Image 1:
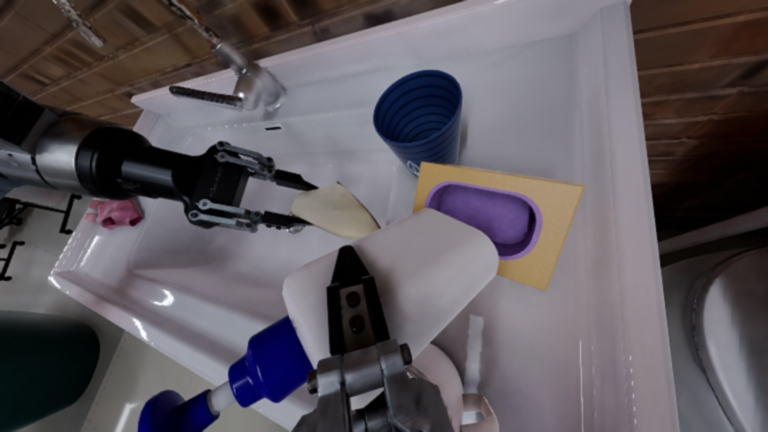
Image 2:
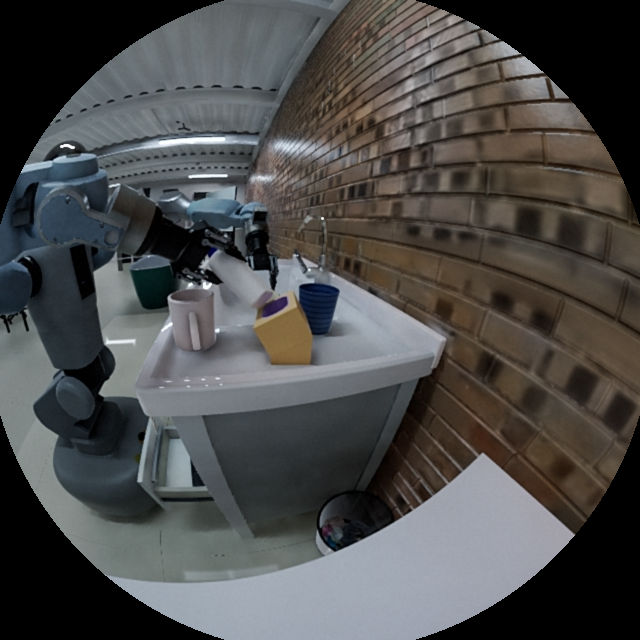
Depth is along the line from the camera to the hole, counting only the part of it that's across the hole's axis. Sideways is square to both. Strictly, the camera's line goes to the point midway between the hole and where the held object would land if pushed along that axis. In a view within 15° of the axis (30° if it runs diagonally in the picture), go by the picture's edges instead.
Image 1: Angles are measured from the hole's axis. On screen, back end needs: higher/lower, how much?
Higher, 17°
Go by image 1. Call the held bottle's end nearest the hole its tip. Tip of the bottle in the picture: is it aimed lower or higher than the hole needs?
higher
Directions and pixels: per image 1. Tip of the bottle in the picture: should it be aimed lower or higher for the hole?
lower
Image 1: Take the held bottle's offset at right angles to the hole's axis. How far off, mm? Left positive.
9 mm
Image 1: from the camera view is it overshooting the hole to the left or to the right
to the left
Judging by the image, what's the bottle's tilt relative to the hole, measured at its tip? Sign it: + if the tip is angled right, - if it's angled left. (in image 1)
22°
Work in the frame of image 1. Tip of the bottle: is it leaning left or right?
Right.
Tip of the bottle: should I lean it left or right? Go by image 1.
Left.
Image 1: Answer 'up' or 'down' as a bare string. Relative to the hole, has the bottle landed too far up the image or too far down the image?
down
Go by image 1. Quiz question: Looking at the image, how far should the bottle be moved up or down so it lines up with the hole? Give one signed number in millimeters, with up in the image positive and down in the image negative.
+13 mm
